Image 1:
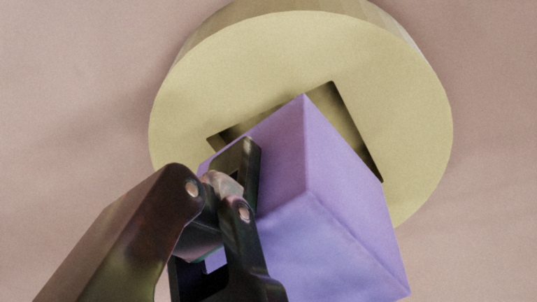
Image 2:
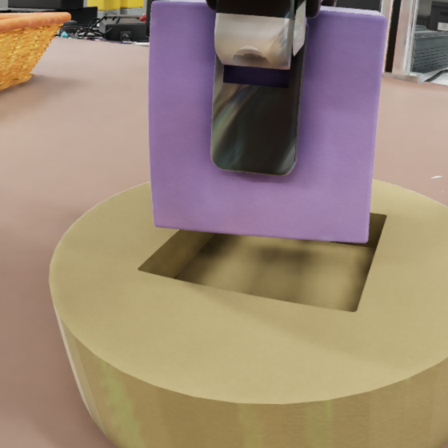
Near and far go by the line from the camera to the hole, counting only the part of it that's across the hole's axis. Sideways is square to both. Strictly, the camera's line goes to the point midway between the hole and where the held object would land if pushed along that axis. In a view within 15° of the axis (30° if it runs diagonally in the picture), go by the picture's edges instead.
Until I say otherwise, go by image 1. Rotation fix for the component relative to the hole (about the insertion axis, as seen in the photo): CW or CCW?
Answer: CW
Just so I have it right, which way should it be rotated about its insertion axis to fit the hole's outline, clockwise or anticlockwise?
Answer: Clockwise
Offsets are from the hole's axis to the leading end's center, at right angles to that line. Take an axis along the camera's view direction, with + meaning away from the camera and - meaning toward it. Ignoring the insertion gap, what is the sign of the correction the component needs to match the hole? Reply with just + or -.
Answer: +
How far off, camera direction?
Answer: 3.1 mm too close to the camera.
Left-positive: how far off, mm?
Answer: 3.8 mm
